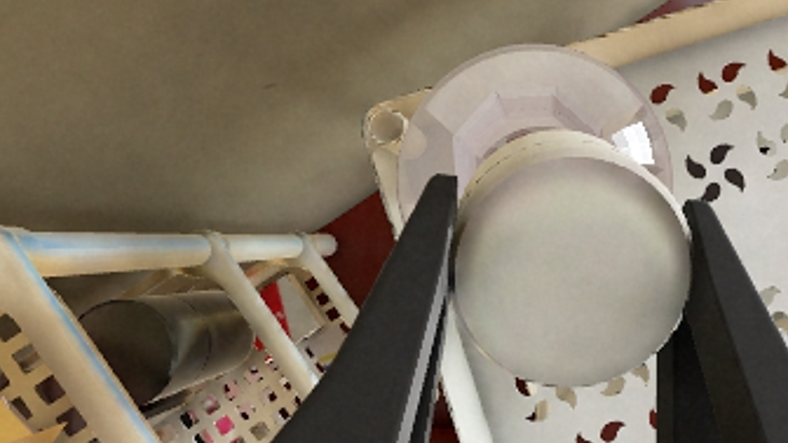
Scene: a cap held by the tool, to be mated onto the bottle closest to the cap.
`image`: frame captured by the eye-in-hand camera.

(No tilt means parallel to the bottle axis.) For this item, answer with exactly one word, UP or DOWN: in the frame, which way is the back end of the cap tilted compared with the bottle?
DOWN
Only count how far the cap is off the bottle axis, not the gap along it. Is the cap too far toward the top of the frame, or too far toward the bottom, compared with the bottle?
Too far toward the bottom
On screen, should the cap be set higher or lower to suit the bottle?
higher
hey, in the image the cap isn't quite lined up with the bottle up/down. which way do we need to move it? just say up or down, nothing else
up
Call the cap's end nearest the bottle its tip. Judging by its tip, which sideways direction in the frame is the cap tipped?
Left
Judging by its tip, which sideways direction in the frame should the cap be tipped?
Right
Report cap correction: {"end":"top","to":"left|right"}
{"end":"top","to":"left"}
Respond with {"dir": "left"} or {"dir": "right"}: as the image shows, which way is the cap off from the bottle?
{"dir": "right"}
